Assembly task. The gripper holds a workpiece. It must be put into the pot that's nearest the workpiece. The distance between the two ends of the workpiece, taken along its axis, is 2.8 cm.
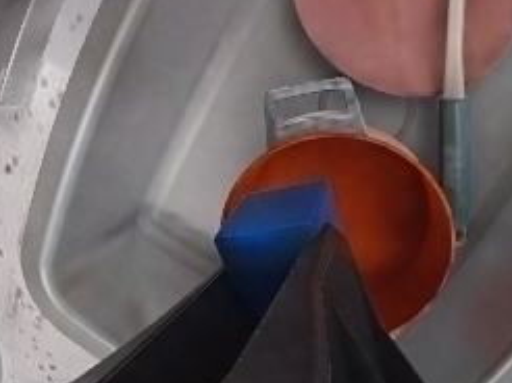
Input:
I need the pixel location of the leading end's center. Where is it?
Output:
(297, 224)
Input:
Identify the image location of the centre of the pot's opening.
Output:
(335, 252)
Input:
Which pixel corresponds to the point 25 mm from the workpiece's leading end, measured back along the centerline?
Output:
(279, 269)
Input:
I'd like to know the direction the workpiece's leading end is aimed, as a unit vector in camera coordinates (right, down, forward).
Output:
[0.15, -0.31, 0.94]
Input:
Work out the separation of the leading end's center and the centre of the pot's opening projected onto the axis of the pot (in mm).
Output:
8.8 mm
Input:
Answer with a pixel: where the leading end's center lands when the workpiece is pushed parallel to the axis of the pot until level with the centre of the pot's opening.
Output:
(301, 214)
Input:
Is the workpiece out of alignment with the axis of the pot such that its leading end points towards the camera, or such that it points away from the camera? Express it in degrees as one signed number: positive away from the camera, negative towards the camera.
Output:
-8
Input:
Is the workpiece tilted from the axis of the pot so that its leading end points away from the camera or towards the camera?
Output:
Towards
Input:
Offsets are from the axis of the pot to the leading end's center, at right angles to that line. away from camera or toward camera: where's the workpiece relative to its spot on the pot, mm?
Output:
toward camera, 10.9 mm
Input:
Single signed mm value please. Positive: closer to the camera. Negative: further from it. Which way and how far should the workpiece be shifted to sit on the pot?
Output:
-10.9
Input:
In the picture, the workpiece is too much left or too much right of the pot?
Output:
Too much left
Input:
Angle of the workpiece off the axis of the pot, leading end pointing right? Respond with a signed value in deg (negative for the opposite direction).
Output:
2
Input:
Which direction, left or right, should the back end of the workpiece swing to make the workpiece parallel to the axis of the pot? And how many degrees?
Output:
Right, 2°
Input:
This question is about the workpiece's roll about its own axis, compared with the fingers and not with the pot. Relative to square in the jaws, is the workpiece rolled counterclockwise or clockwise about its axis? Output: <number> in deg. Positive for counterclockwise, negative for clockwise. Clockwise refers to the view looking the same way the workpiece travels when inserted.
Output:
-12
